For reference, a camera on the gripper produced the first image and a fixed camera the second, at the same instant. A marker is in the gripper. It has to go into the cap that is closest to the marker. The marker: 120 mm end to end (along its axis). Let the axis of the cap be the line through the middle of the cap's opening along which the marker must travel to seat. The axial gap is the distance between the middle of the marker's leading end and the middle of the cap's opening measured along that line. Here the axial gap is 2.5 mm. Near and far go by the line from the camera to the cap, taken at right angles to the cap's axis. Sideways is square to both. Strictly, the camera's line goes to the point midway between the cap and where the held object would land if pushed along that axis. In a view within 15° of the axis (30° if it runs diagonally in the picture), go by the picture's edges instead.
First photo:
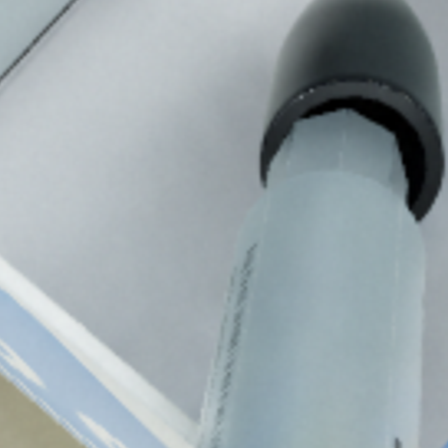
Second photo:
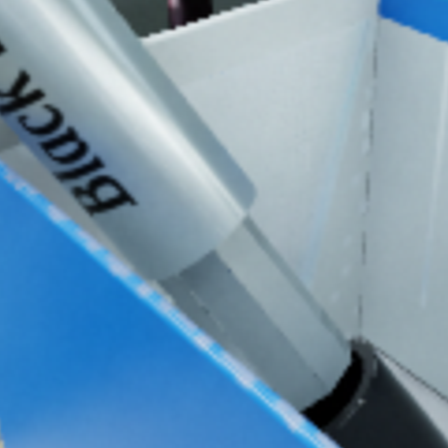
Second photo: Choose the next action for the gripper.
Move the marker 1 mm left and 1 mm closer to the camera. Then guide it straight in.
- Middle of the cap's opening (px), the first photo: (351, 167)
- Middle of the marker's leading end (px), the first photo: (338, 174)
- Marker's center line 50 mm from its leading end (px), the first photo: (315, 355)
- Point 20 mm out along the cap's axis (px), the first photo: (347, 235)
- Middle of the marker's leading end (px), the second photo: (308, 375)
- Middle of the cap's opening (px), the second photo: (316, 393)
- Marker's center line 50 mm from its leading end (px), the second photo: (98, 124)
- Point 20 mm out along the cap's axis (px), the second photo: (235, 303)
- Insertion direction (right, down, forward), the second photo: [0.60, 0.73, 0.32]
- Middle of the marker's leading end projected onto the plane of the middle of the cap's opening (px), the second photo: (318, 386)
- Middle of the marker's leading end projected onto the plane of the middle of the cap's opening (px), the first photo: (338, 166)
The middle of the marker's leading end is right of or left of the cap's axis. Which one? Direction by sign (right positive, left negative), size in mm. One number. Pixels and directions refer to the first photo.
-2
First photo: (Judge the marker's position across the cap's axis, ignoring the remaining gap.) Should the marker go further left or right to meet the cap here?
right
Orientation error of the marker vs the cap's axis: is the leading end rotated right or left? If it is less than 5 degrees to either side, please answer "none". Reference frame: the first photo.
none
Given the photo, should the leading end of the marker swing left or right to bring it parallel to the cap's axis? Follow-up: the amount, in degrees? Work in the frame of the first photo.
Left, 1 degree
